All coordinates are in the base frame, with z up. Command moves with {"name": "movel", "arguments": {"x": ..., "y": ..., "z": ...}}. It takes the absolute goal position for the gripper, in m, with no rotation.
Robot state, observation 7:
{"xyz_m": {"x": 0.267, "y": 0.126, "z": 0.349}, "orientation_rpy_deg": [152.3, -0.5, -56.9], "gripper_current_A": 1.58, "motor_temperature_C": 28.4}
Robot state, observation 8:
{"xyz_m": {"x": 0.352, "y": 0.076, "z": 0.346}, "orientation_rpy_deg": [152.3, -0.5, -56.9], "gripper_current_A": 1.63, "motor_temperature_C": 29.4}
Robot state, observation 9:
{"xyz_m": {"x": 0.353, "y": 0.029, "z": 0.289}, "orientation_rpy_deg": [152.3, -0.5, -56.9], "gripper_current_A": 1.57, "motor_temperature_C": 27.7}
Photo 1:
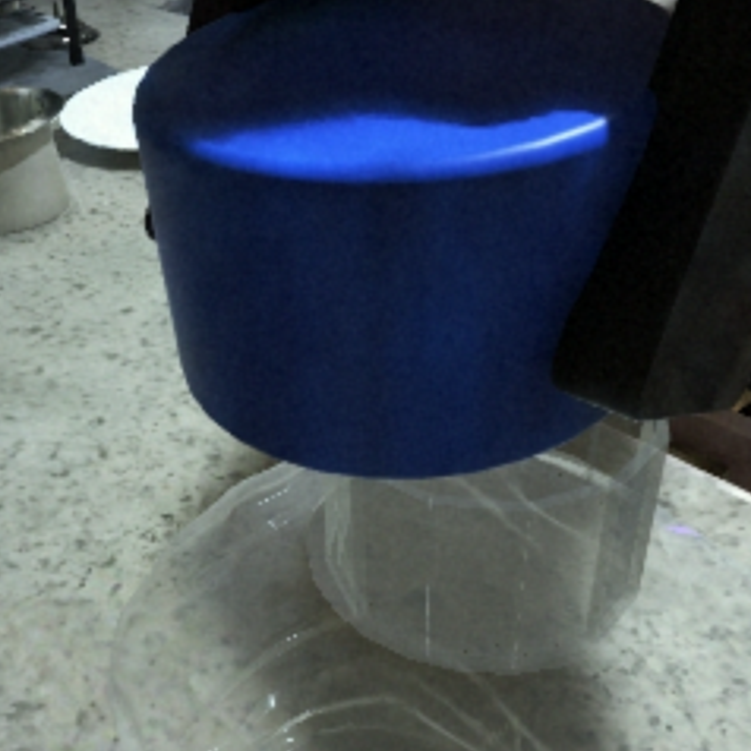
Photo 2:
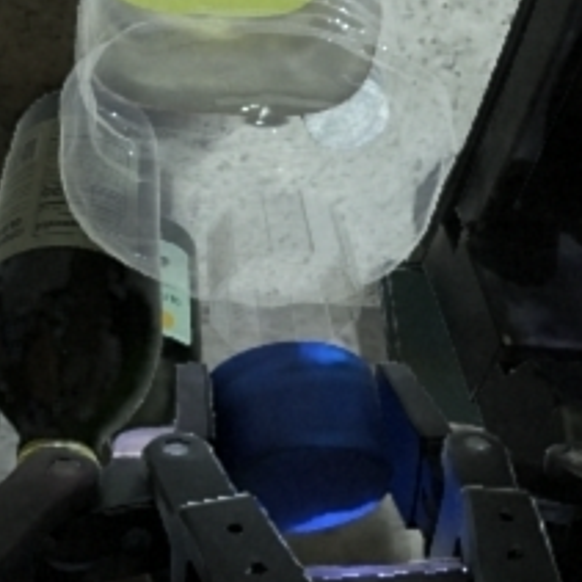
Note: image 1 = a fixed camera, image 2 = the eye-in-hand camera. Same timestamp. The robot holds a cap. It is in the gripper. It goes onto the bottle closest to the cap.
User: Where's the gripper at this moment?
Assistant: {"x": 0.353, "y": 0.029, "z": 0.289}

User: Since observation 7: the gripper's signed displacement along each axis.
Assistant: {"x": 0.086, "y": -0.097, "z": -0.060}

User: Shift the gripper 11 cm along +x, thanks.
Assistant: {"name": "movel", "arguments": {"x": 0.463, "y": 0.029, "z": 0.289}}
